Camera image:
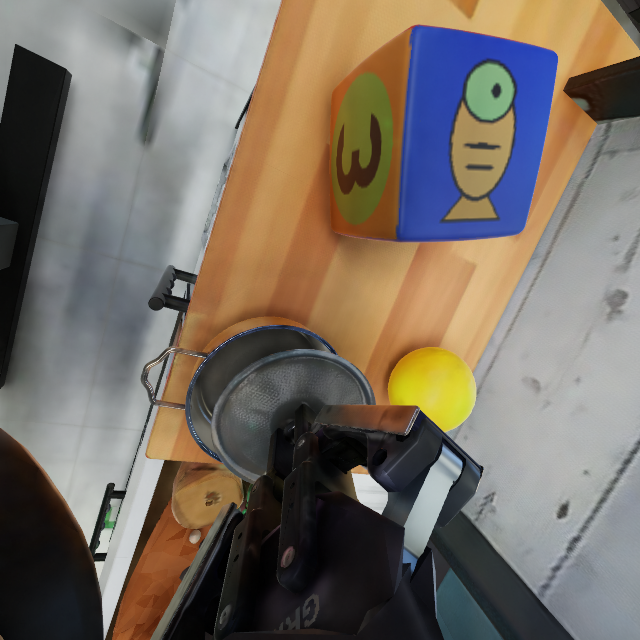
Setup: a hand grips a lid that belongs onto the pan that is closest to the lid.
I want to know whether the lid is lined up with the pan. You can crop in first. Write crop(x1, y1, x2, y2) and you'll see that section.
crop(120, 190, 450, 520)
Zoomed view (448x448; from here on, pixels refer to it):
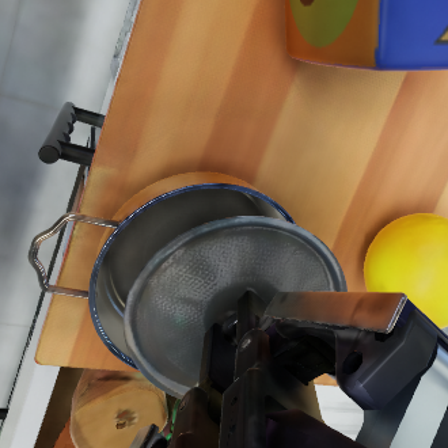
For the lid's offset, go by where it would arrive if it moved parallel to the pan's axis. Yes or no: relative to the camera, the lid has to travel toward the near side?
Yes
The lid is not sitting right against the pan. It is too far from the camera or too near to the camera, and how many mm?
Too far from the camera, by 13 mm.
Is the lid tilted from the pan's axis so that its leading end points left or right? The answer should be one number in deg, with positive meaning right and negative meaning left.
8
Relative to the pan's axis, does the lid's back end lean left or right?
left
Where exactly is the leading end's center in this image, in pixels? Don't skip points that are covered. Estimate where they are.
[240, 315]
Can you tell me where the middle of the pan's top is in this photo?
[207, 287]
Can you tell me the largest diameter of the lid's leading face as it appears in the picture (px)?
226
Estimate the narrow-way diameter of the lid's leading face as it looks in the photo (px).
182
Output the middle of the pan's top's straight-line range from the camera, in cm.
20.9 cm
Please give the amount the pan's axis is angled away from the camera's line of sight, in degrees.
34
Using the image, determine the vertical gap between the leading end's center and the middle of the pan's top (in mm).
12
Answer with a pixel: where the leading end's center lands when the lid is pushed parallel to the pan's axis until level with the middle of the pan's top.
[233, 301]
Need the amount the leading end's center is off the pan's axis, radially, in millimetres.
16
